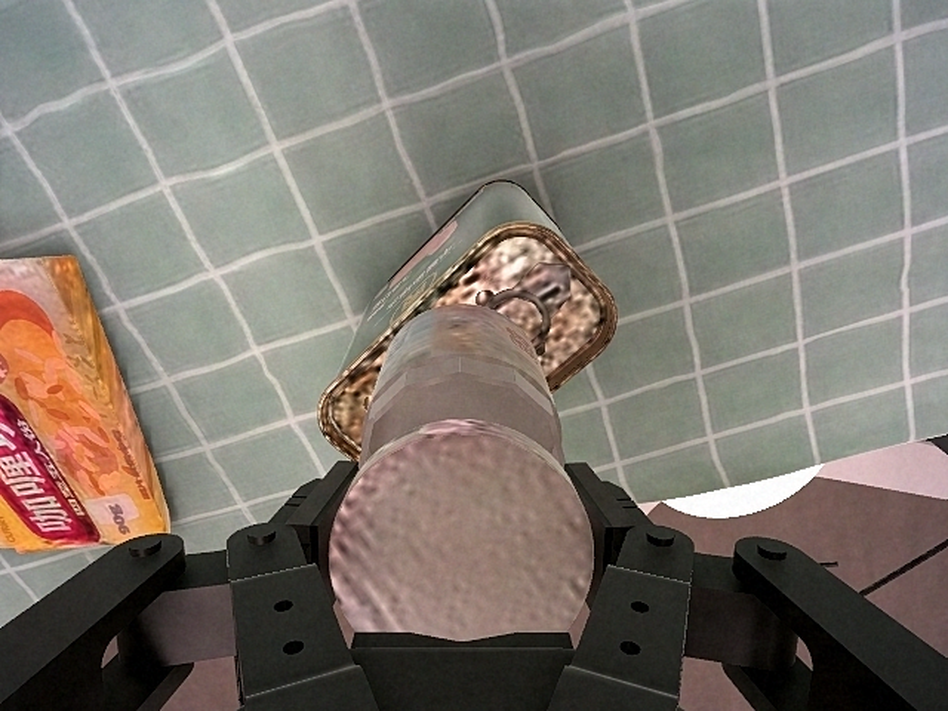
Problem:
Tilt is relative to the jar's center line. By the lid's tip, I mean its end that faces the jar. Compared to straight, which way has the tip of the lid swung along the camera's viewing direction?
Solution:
Away from the camera
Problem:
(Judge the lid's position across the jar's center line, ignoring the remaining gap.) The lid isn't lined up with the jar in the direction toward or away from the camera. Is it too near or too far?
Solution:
Too far
